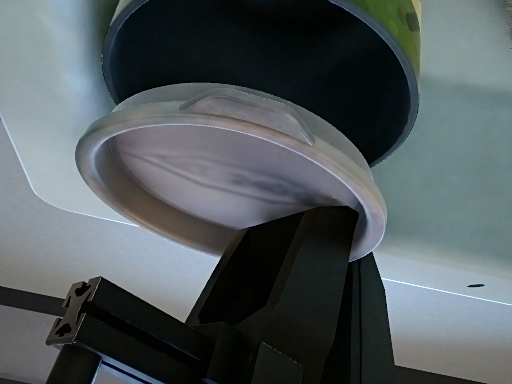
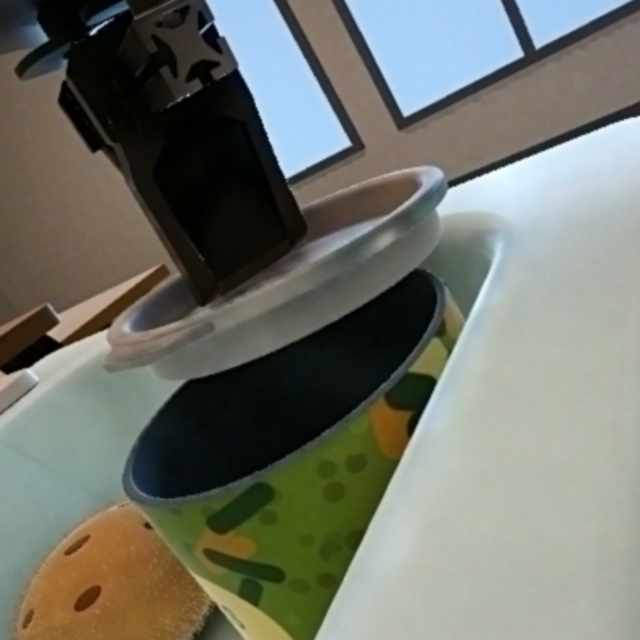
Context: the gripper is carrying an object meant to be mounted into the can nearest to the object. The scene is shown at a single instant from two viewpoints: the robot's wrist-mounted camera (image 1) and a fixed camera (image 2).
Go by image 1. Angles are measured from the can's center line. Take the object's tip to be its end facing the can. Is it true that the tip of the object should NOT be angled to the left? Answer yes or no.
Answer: no
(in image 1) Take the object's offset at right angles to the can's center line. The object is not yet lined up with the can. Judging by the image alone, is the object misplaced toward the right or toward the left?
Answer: Toward the left
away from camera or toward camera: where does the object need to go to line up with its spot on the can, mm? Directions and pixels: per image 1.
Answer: toward camera, 13 mm
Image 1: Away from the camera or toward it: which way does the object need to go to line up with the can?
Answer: toward
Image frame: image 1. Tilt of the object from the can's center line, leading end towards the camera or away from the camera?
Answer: towards
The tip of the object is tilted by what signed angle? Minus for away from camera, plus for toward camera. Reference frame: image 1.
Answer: +4°
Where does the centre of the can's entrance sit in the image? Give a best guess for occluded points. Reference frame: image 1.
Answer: (256, 104)
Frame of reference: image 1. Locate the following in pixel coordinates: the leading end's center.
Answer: (239, 169)
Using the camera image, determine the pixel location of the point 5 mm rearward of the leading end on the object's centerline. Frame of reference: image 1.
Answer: (233, 190)
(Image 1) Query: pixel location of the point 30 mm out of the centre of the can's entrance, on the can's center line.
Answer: (229, 236)
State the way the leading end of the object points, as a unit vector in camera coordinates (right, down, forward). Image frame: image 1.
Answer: [0.22, -0.87, 0.44]
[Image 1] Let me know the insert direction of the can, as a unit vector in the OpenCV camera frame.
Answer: [0.16, -0.85, 0.50]
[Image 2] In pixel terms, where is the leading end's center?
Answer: (294, 290)
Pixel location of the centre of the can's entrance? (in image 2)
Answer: (279, 366)
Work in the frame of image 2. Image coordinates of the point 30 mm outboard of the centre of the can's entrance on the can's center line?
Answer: (180, 218)
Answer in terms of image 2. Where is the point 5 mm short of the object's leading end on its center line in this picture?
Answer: (282, 266)
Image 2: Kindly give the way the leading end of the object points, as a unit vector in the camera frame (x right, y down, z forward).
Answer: [0.42, 0.86, 0.28]
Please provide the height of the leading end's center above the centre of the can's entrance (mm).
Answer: 8
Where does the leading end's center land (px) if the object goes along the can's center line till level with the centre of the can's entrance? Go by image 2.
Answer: (315, 324)
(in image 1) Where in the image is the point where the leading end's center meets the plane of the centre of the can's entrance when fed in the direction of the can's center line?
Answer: (245, 140)
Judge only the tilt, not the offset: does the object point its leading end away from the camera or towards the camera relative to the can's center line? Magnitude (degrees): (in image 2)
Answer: 1° towards
